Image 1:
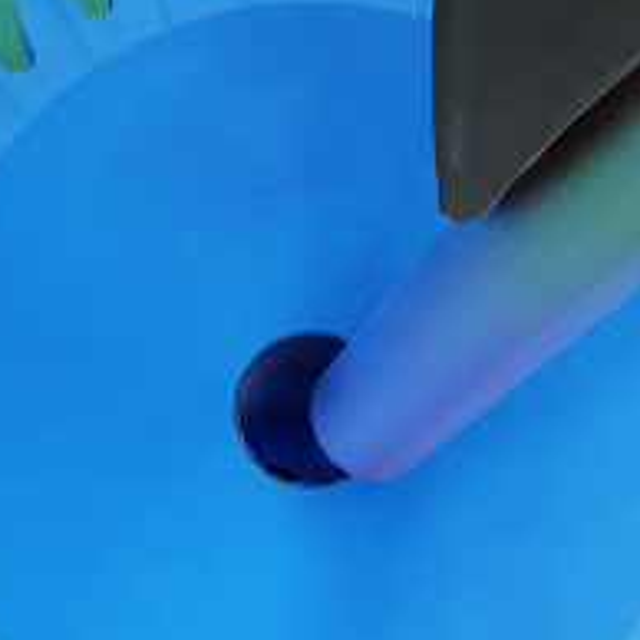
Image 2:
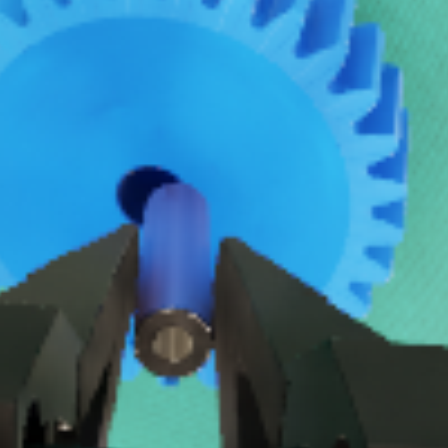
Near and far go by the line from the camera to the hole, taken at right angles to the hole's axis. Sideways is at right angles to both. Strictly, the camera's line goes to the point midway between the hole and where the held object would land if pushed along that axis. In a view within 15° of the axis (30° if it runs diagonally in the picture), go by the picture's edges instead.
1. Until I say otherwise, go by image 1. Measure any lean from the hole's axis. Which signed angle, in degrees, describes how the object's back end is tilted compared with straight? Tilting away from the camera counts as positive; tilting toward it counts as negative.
+13°

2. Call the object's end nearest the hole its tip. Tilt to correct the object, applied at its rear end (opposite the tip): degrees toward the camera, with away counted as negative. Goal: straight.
13°

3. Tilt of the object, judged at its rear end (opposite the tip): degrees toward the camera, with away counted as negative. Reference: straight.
-13°

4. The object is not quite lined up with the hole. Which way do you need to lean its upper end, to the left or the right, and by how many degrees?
To the left, 8°

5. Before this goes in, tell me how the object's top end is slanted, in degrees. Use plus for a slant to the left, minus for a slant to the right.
-8°

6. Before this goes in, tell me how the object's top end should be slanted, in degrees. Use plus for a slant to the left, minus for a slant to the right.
+8°

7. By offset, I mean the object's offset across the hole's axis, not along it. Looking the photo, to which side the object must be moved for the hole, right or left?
Left

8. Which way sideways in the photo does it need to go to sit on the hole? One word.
left

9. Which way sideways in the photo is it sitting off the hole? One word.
right
